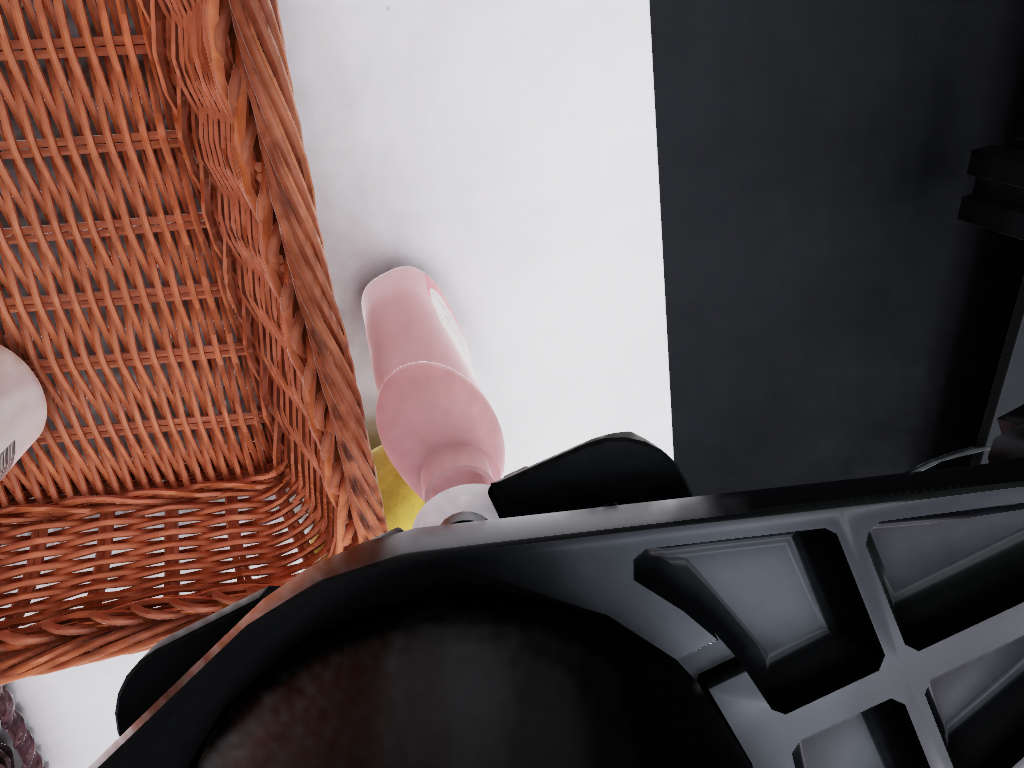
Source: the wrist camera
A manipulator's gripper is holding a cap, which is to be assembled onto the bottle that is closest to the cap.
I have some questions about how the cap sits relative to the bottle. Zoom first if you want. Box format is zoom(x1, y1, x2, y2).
zoom(360, 410, 550, 600)
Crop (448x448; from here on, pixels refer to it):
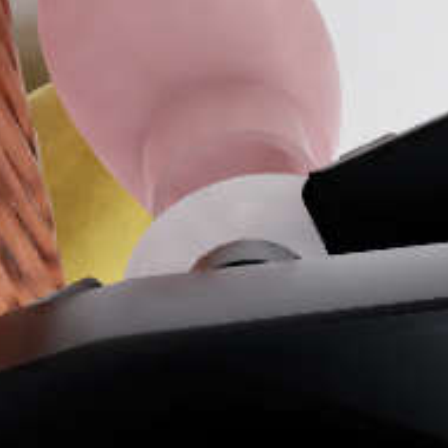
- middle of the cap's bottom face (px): x=259, y=282
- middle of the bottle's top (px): x=236, y=198
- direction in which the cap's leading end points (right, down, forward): [-0.17, -0.43, 0.88]
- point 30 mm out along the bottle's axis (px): x=288, y=398
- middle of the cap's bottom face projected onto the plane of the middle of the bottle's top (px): x=236, y=194
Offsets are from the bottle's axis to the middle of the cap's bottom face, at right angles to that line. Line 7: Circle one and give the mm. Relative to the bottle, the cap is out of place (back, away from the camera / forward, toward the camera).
Forward, toward the camera, 0.6 mm
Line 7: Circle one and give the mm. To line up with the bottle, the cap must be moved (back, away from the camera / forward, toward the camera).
Back, away from the camera, 0.6 mm
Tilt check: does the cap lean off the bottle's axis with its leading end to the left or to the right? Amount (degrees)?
3° right
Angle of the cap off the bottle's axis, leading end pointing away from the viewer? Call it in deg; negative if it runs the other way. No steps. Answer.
4
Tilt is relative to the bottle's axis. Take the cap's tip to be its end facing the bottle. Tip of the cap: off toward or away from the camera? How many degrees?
Away, 4°
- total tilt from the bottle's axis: 5°
